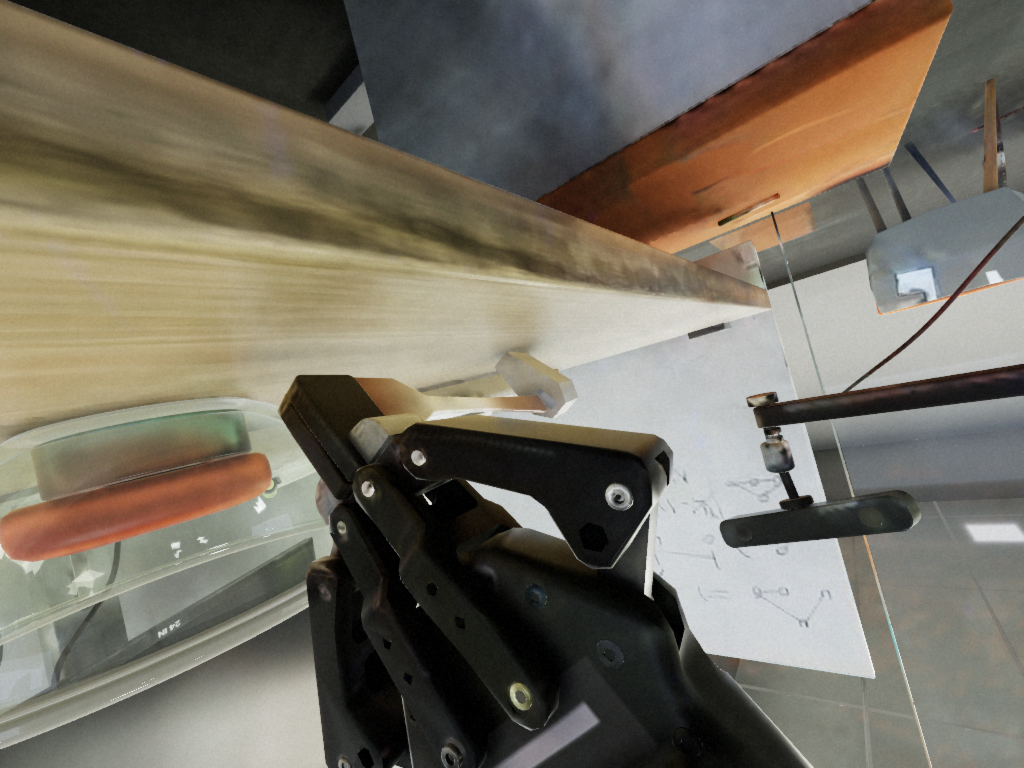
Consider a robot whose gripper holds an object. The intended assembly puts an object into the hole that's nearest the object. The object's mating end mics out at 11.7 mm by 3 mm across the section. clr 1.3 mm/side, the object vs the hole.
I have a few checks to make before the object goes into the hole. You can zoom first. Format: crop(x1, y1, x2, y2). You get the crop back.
crop(490, 370, 590, 470)
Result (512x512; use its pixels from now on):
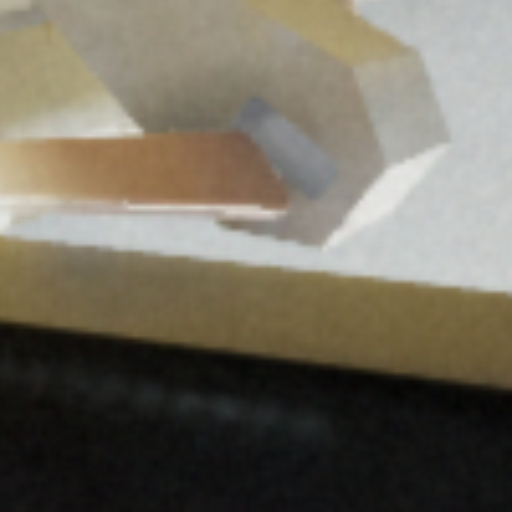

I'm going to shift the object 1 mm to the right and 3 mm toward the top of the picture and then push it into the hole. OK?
No. Tilt the object's rear end 13° to the right and 4° toward the bottom of the picture, pivoting on its leading end. Roll it 15° anticlockwise, as seen from its rear end. Then make that move, and guide it straight in.
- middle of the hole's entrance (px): (285, 147)
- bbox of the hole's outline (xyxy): [227, 92, 344, 203]
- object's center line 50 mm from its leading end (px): (44, 176)
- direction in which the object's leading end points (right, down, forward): [0.50, 0.04, 0.86]
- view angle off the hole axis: 14°
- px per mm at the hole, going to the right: 8.0
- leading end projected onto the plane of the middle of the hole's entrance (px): (274, 171)
